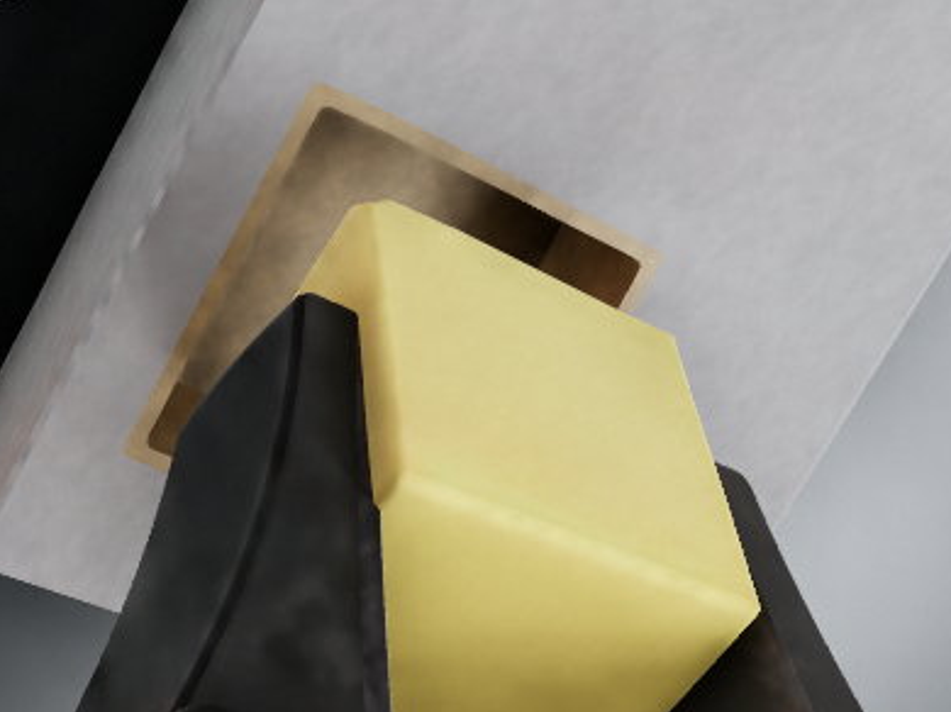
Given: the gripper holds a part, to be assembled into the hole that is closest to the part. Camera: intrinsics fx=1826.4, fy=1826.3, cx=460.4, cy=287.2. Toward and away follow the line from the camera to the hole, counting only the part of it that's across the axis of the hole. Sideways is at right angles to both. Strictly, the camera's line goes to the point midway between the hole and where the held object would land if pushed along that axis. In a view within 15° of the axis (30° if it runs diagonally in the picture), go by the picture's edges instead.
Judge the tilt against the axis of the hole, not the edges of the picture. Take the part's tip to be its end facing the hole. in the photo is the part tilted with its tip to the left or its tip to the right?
right
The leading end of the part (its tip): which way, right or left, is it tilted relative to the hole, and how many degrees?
Right, 13.4°
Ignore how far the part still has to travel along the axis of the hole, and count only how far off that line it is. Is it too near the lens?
Yes
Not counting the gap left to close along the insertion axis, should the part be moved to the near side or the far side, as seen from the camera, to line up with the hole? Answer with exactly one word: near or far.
far
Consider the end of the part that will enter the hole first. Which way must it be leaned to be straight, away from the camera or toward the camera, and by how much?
Away from the camera, 9.6°
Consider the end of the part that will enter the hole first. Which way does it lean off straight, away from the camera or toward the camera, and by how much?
Toward the camera, 9.6°
